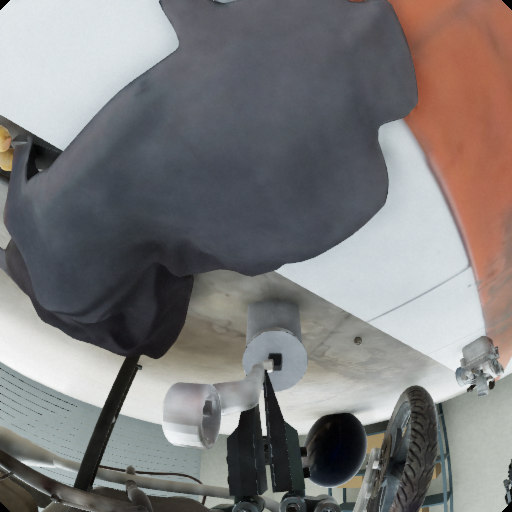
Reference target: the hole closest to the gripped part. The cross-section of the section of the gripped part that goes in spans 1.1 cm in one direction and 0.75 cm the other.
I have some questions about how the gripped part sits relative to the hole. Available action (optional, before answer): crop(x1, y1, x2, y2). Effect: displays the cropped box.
crop(210, 300, 310, 400)
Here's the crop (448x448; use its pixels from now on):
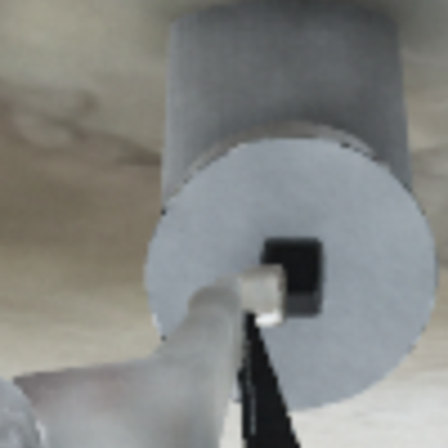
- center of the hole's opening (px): (292, 278)
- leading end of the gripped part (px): (266, 293)
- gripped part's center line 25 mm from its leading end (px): (265, 303)
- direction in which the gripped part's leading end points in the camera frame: [0.06, 0.38, 0.92]
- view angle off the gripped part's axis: 4 degrees
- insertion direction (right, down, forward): [0.05, 0.20, 0.98]
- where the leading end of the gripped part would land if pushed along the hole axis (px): (266, 291)
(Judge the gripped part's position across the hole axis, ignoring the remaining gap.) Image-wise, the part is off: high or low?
Low
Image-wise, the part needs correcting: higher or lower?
Higher
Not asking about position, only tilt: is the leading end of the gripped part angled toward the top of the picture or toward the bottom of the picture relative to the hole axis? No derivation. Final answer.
down
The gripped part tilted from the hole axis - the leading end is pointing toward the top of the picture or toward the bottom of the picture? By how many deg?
11 degrees down
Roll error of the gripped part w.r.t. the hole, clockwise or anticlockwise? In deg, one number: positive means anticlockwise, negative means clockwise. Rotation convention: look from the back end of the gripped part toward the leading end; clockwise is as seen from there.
4
